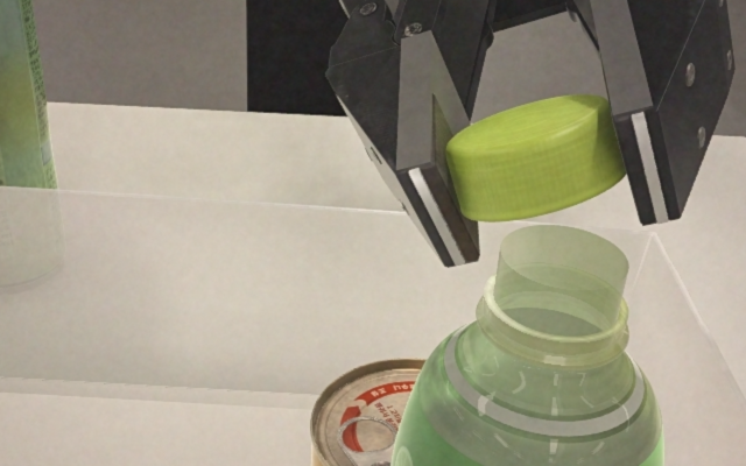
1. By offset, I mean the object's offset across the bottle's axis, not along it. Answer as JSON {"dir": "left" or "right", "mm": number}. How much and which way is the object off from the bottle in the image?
{"dir": "left", "mm": 6.0}

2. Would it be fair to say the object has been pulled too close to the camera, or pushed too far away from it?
pulled

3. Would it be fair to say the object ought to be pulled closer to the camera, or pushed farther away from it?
pushed

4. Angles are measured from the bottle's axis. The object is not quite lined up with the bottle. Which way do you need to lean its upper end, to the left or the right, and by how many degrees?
To the right, 24°

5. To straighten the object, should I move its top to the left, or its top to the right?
Top to the right

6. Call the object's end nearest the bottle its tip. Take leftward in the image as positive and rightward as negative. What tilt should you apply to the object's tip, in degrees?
24°

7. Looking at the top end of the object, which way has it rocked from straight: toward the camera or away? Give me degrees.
Away from the camera, 6°
